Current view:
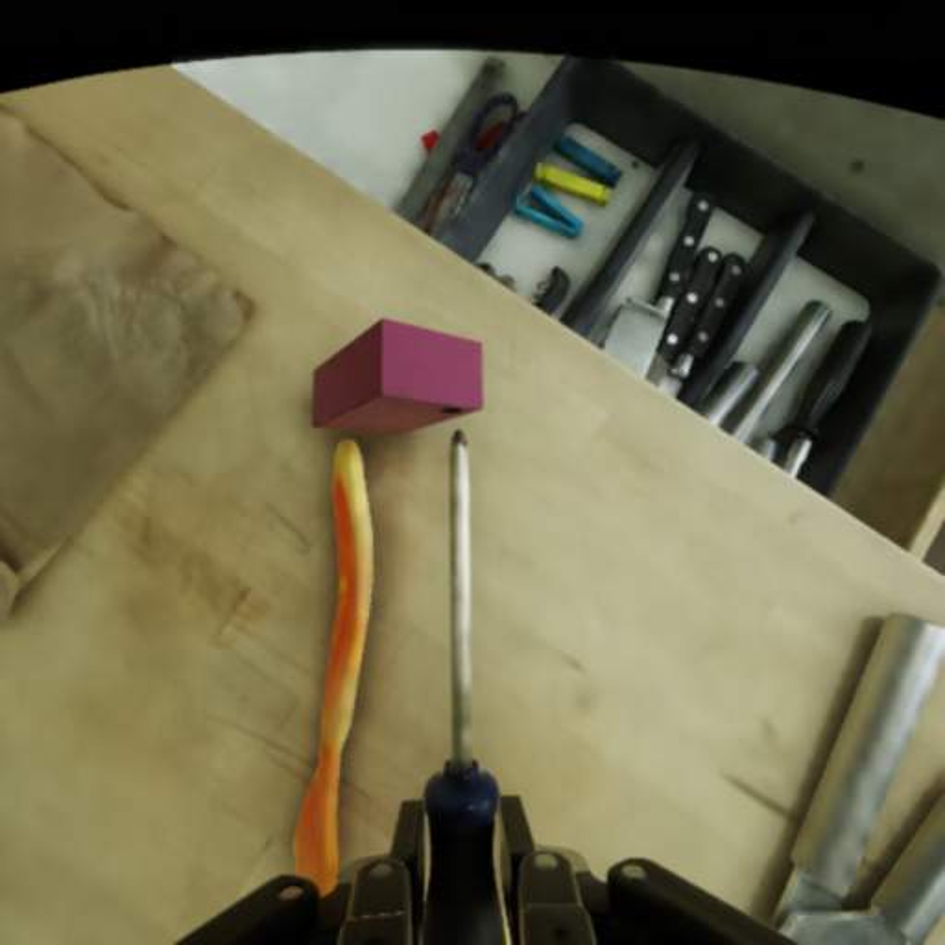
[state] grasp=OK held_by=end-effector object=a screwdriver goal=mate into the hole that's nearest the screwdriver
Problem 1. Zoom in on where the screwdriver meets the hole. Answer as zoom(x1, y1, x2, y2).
zoom(380, 350, 570, 540)
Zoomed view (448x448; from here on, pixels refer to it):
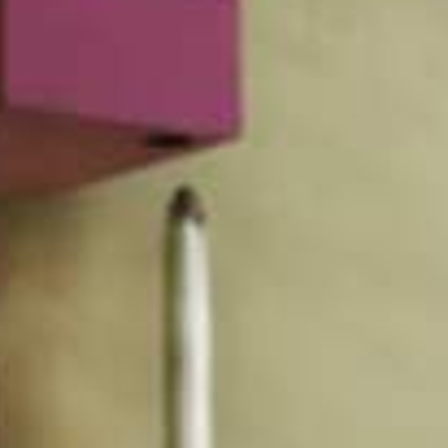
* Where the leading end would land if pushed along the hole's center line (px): (184, 137)
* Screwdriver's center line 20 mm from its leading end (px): (186, 340)
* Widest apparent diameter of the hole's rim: 52 px
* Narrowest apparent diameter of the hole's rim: 11 px
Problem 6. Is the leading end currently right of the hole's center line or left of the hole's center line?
Right
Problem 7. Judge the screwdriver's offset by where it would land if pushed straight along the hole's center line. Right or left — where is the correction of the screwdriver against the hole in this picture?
Left
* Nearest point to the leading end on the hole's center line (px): (169, 189)
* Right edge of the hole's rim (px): (194, 141)
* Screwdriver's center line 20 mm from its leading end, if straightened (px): (186, 340)
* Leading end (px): (184, 186)
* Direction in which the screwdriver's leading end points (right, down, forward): [-0.01, -1.00, 0.09]
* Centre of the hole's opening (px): (168, 141)
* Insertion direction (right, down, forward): [-0.01, -1.00, 0.09]
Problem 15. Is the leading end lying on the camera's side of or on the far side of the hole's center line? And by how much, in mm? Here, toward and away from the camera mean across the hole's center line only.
Can't tell exactly from this view: probably between 11 mm to the camera's side and 1 mm to the far side. I'd look again from closer, or from another side.
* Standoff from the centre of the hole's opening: 6 mm
